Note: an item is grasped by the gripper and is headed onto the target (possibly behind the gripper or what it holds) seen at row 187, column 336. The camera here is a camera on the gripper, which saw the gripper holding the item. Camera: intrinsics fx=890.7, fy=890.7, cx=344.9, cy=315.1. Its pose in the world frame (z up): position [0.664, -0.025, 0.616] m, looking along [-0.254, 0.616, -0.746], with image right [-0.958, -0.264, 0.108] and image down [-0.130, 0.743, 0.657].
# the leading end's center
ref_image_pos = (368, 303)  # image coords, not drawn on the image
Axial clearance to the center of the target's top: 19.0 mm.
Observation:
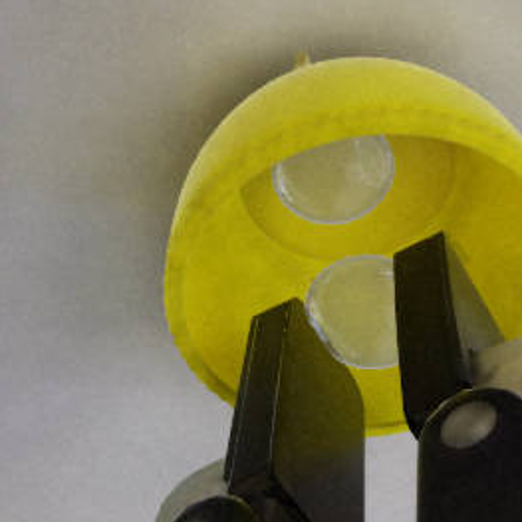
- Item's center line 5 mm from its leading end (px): (370, 324)
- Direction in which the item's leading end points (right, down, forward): [-0.05, -0.63, 0.78]
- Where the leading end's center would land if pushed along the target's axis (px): (353, 228)

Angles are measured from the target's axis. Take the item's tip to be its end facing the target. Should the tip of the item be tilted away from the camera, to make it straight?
No

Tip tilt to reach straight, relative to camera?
3° toward the camera.

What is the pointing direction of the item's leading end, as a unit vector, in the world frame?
[-0.07, 0.03, -1.00]

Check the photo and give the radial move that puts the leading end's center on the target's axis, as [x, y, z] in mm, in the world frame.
[4.8, -7.0, 0.0]

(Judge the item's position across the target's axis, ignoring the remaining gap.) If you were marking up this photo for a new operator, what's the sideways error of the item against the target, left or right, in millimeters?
Right, 1.5 mm

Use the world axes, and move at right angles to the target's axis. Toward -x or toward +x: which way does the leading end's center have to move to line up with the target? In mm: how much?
+x, 4.8 mm

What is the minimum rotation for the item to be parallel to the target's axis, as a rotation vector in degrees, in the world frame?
[-2, -4, 0]

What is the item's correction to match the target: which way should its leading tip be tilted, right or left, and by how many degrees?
Left, 3 degrees

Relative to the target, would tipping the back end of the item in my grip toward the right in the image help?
Yes

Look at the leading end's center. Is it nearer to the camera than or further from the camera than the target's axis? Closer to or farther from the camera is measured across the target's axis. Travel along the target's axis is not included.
Further

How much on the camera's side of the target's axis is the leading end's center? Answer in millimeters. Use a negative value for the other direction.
-8.4
